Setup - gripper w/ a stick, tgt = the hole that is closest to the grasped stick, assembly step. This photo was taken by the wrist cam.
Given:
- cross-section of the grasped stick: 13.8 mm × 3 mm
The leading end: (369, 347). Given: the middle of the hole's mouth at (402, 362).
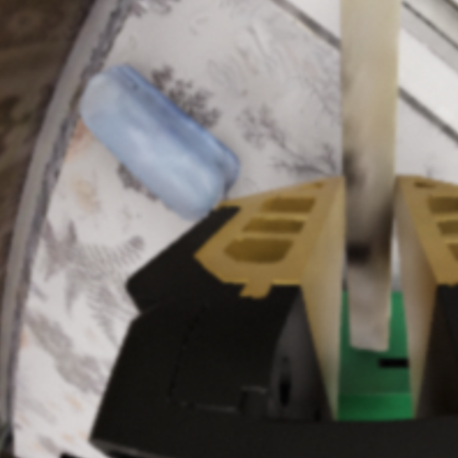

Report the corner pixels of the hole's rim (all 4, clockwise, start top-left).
(381, 358), (422, 358), (423, 366), (381, 367)

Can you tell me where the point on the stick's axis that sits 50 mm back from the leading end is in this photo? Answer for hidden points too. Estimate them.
(368, 243)

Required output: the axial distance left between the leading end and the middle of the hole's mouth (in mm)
7.4 mm

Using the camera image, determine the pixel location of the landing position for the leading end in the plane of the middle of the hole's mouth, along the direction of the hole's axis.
(369, 360)

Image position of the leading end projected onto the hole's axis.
(403, 349)

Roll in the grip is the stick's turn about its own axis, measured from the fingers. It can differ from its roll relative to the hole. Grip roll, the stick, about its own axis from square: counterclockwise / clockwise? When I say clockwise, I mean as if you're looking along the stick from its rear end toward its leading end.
Clockwise

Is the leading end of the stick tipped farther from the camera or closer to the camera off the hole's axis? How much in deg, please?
Farther, 8°

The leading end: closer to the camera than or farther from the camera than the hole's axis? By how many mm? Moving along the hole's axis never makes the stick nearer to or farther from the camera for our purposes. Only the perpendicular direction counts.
Farther, 0.3 mm

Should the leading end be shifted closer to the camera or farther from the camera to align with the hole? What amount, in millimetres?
Closer, 0.3 mm

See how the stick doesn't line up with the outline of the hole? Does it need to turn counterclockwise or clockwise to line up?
counterclockwise

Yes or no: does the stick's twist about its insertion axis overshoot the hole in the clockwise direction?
Yes

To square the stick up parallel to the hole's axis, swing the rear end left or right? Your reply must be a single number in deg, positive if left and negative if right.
-1
